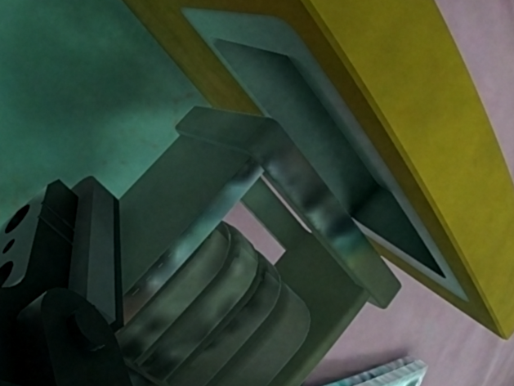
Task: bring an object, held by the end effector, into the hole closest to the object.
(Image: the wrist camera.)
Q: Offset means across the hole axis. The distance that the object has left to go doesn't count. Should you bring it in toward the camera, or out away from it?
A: In toward the camera
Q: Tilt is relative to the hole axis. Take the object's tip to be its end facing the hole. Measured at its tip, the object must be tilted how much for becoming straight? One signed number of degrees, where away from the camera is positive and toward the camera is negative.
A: -9°
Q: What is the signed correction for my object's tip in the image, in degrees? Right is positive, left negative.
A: 6°
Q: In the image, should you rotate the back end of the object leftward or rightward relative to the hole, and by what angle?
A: Leftward, 6°
